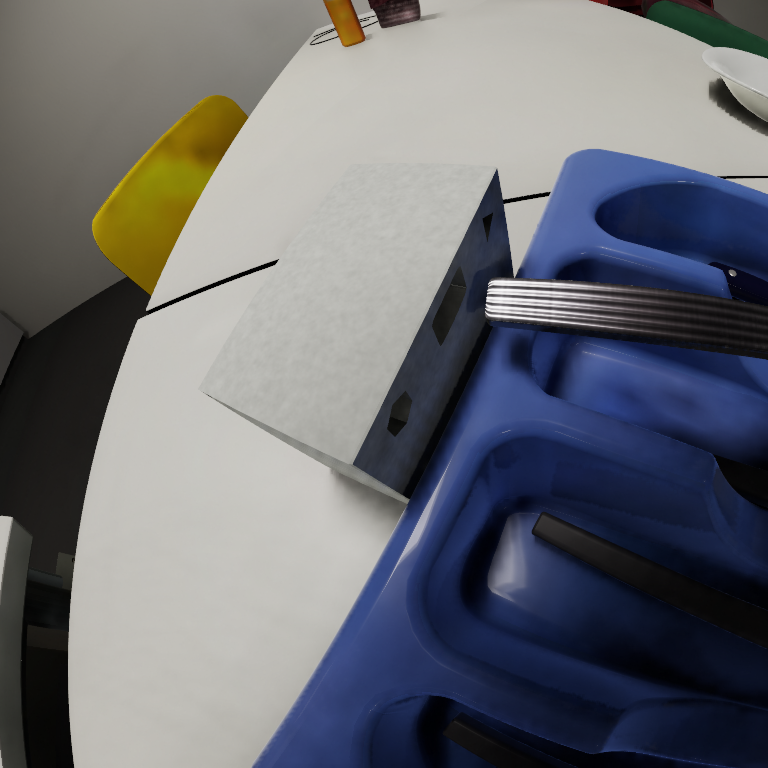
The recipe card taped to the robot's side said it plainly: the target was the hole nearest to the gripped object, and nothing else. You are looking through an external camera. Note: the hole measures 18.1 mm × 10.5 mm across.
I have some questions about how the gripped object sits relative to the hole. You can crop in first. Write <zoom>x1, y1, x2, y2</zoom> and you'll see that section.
<zoom>400, 80, 730, 410</zoom>
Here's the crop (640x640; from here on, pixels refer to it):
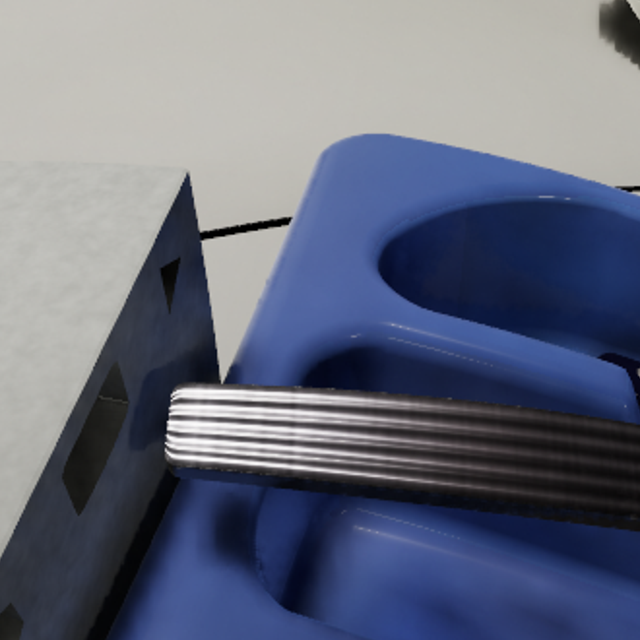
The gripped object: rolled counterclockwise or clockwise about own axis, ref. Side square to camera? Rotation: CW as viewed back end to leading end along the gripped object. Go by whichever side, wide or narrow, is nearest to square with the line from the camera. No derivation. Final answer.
Clockwise
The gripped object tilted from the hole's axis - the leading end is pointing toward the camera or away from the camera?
Toward
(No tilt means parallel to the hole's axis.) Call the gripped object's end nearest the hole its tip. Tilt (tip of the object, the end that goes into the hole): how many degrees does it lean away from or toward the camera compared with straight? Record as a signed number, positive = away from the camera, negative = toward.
-4°
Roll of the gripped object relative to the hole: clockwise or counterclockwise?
Counterclockwise
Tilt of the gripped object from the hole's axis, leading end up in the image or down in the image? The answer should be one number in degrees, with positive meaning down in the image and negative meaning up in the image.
+9
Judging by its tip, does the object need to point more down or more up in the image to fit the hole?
up
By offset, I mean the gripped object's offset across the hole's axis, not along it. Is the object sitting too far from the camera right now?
Yes
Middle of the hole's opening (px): [98, 438]
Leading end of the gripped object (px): [170, 429]
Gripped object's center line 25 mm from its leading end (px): [369, 444]
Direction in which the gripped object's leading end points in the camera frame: [-0.89, -0.11, 0.43]
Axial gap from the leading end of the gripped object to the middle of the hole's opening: 6.9 mm
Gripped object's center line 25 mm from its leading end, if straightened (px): [365, 475]
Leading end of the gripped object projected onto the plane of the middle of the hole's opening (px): [120, 418]
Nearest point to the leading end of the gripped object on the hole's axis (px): [151, 449]
